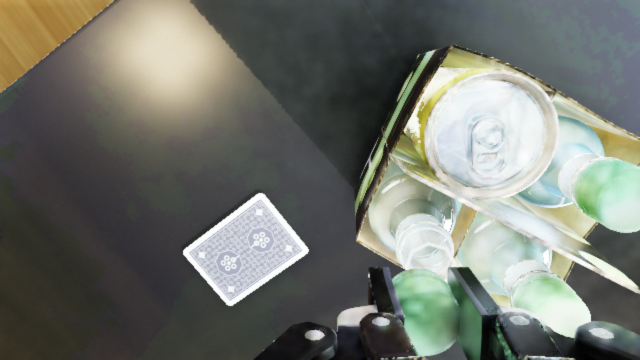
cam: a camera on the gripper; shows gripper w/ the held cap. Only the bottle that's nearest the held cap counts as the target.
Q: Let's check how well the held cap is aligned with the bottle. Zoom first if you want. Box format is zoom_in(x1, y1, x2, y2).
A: zoom_in(340, 200, 500, 360)
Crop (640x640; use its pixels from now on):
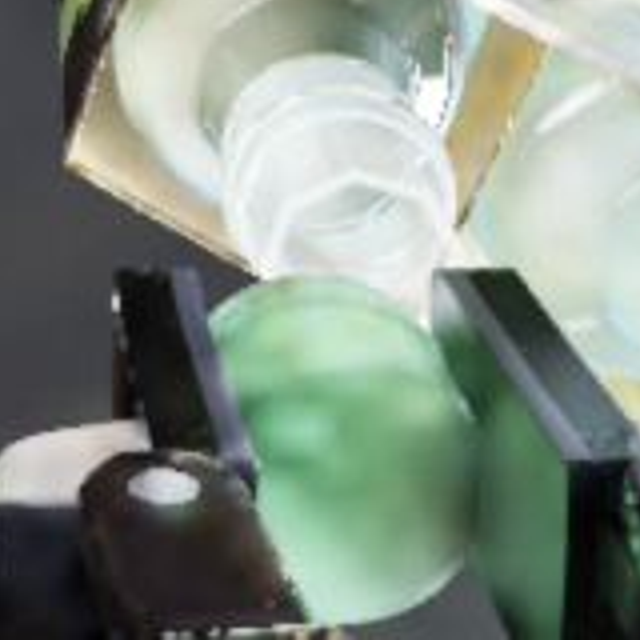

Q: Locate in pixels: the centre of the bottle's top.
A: (361, 263)

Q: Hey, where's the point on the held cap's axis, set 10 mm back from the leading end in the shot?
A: (327, 447)

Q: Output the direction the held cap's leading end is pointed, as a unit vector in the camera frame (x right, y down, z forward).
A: [0.03, -0.23, 0.97]

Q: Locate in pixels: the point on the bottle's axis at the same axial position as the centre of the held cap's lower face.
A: (386, 334)

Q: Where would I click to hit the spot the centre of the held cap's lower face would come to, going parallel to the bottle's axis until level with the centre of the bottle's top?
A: (288, 318)

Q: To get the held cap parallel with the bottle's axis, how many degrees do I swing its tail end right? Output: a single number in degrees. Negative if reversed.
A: -4

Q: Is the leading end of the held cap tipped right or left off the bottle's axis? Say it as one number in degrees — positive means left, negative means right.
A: +4

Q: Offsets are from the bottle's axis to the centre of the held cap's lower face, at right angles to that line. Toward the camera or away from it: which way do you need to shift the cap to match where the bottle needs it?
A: Toward

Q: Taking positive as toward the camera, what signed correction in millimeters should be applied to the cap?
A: +4.0 mm
